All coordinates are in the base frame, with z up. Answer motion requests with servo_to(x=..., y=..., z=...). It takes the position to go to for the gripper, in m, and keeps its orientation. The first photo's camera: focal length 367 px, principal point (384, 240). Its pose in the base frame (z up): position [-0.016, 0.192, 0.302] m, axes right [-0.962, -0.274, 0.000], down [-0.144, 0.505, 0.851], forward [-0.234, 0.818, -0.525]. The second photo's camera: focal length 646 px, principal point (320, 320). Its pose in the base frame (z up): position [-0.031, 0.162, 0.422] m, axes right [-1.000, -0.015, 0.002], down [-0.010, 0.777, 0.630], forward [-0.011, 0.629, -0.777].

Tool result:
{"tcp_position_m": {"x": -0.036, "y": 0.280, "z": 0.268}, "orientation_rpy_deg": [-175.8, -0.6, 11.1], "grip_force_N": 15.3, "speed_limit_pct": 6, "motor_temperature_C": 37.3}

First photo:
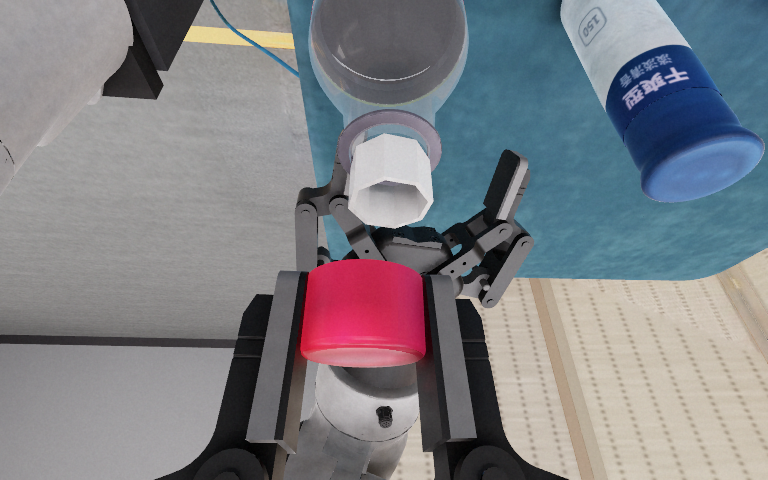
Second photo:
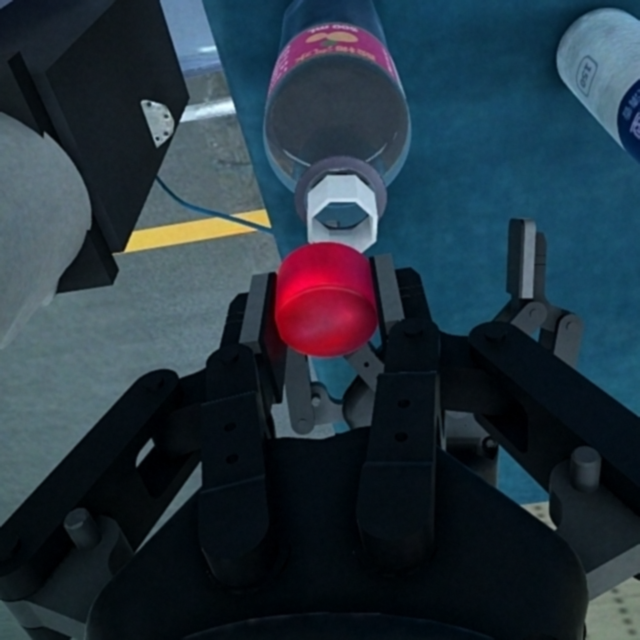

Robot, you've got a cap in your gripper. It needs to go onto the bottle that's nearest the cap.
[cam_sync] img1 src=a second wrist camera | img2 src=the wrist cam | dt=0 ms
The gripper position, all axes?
{"x": -0.036, "y": 0.280, "z": 0.268}
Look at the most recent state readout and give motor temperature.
37.3 C
